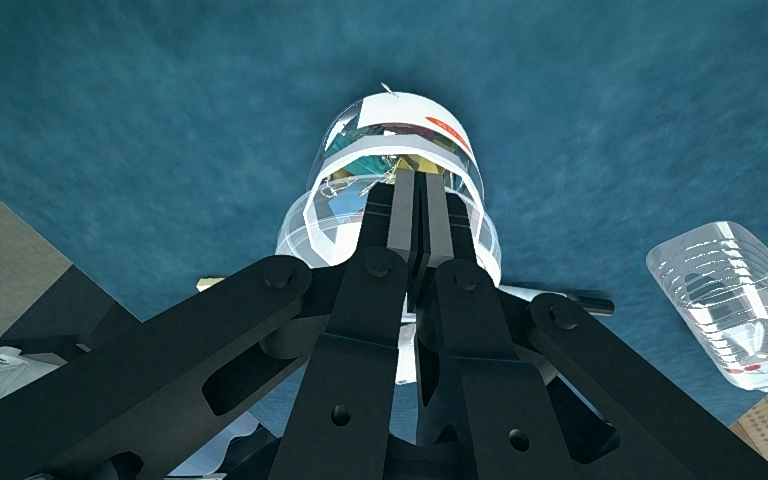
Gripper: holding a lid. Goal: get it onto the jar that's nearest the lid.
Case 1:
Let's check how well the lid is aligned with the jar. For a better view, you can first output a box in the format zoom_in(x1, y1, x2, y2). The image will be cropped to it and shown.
zoom_in(210, 70, 570, 430)
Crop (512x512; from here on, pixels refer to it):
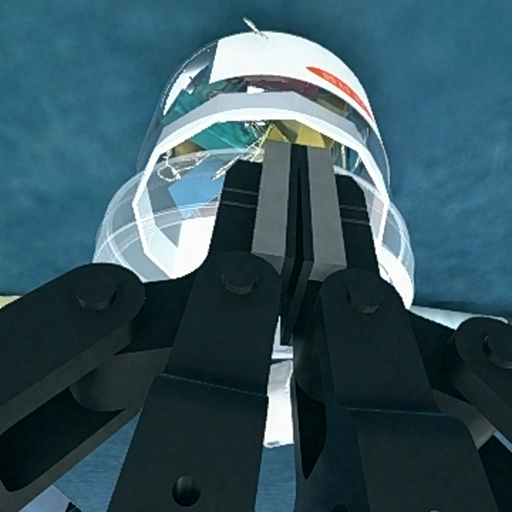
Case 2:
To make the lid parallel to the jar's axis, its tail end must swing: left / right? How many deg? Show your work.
Leading end at [254, 253]
10 mm back along its center line: [252, 278]
If it were straight, that would be at [253, 274]
The difference has a component of 1.2 px left
At about 3.03 px/mm, that's 1.2 / 3.03 = 0.4 mm
Its tail end leans asin(0.4 / 10) = 2° that way, so its leading end points right
Answer: Right, 2°
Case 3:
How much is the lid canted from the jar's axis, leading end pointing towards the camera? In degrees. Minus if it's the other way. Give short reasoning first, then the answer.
If it were straight, the lid would be seen about 43° from end-on
It's seen about 57° from end-on
Its tail end leans 57 - 43 = 14° away from the camera, so its leading end points towards the camera
Answer: 14
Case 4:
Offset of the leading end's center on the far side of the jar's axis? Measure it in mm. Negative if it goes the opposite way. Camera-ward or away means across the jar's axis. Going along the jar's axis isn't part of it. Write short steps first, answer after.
Leading end at [254, 253], jar at [259, 228]
Gap along the axis ≈ 14.5 mm
Pushed straight on, it lands at [255, 226]
Its miss has a component of 1.8 px towards the camera
Scale that way ≈ 2.09 px/mm
Offset = 1.8 / 2.09 = 0.9 mm
Answer: -0.9
